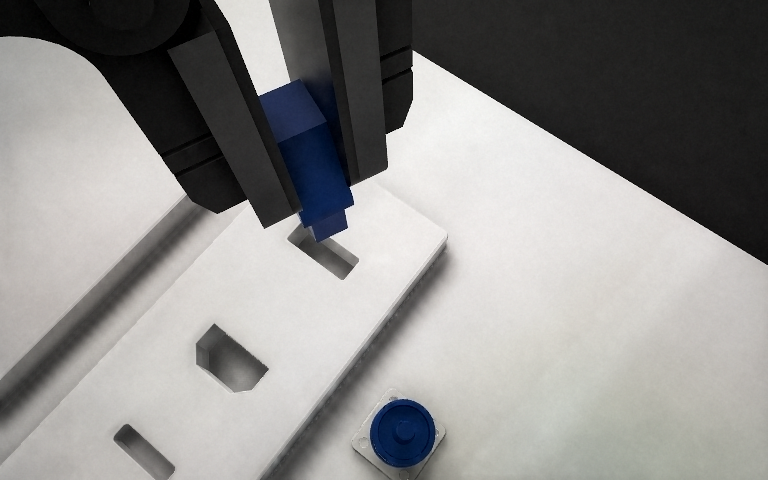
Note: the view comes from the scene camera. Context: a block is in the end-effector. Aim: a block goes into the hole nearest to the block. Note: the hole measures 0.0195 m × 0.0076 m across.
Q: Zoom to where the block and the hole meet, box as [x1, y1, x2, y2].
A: [130, 70, 440, 380]
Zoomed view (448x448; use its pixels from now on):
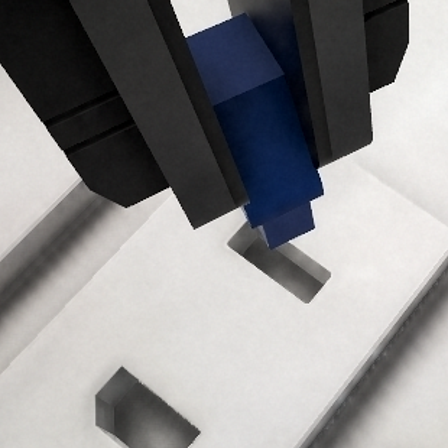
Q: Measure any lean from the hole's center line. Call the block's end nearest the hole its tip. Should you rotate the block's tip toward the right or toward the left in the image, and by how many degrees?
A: Toward the left, 2°
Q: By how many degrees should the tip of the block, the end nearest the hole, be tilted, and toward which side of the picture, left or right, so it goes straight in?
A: 2° to the left
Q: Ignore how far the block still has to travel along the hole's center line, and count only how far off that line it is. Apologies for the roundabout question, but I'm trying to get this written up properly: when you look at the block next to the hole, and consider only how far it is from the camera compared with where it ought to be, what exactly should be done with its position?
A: Move it farther from the camera
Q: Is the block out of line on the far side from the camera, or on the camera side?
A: On the camera side, 6.0 mm.
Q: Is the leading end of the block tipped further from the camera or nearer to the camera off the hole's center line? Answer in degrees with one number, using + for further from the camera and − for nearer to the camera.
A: -4
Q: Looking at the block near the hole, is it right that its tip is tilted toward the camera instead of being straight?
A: Yes
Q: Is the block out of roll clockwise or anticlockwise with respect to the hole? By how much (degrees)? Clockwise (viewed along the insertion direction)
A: Clockwise, 25°
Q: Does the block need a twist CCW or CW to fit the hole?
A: It needs a 25° twist CCW.
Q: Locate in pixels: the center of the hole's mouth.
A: (279, 259)
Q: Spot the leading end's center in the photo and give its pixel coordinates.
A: (263, 186)
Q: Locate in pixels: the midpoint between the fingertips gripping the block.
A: (235, 91)
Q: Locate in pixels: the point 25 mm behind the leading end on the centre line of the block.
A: (228, 65)
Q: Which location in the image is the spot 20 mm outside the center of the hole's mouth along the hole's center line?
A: (268, 214)
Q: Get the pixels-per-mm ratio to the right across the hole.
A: 5.4
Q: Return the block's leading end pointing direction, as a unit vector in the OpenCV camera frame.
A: [0.03, 0.43, 0.90]
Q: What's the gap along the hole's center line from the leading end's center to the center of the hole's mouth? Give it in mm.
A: 42.2 mm
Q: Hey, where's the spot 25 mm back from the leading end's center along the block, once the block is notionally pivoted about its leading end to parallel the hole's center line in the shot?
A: (237, 78)
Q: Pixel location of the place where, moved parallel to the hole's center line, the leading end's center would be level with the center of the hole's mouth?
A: (288, 288)
